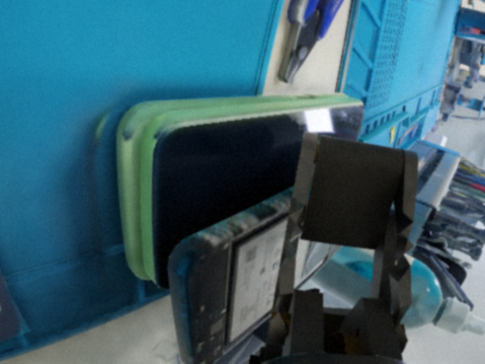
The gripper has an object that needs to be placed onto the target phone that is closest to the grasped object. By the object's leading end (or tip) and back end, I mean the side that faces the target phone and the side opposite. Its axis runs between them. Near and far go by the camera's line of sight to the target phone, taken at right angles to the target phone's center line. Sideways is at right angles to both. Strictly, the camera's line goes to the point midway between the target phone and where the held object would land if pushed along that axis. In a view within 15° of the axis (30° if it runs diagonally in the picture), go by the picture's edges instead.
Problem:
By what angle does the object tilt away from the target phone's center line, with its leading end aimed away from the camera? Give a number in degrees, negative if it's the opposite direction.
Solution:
-1.1
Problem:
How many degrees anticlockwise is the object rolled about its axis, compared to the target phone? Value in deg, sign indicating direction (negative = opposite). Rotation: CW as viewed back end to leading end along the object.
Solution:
0.5
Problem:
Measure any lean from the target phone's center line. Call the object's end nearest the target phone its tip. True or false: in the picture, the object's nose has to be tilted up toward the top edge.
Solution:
True
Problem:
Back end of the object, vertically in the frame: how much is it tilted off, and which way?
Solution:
2.4°, up
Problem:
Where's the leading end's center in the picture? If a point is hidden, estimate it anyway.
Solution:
(297, 235)
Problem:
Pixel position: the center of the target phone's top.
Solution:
(290, 177)
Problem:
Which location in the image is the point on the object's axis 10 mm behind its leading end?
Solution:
(313, 243)
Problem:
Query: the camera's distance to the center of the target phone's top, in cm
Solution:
17.2 cm
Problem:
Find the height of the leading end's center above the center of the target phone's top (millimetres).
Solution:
14.4
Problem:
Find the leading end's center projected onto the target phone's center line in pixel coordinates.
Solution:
(312, 188)
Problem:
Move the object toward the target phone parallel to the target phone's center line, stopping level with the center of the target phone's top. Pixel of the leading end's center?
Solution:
(276, 223)
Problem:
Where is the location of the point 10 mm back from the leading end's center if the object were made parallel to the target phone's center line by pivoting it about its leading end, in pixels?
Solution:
(312, 244)
